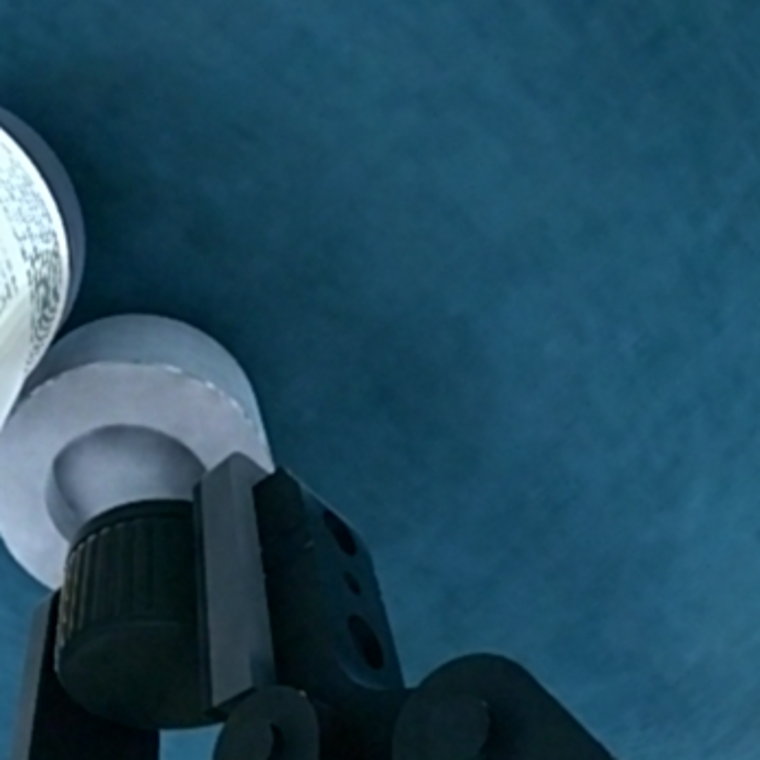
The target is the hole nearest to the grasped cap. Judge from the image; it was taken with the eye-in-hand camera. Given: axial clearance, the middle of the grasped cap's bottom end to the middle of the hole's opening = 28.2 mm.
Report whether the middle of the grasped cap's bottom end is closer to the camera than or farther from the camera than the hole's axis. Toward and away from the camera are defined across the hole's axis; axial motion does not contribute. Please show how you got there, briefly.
Leading end at (167, 571), hole at (129, 500)
Gap along the axis ≈ 28.2 mm
Pushed straight in, it lands at (169, 479)
Its miss has a component of 24.0 px closer to the camera
Scale that way ≈ 4.65 px/mm
Offset = 24.0 / 4.65 = 5.2 mm
Answer: closer

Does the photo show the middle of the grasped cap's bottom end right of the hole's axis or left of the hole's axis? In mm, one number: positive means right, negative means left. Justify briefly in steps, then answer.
Leading end at (167, 571), hole at (129, 500)
Gap along the axis ≈ 28.2 mm
Pushed straight in, it lands at (169, 479)
Its miss has a component of 38.3 px right
Scale that way ≈ 5.37 px/mm
Offset = 38.3 / 5.37 = 7.1 mm
Answer: 7.1

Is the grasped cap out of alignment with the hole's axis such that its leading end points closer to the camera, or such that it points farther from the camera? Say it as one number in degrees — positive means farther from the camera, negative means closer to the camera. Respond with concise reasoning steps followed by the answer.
Leading end at (167, 571)
10 mm back along its center line: (167, 624)
If it were straight, that would be at (166, 614)
The difference has a component of 11.5 px farther from the camera
At about 5.44 px/mm, that's 11.5 / 5.44 = 2.1 mm
Its back end leans asin(2.1 / 10) = 12° that way, so its leading end points closer to the camera
Answer: -12
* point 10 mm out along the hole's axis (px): (126, 529)
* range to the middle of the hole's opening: 12.8 cm
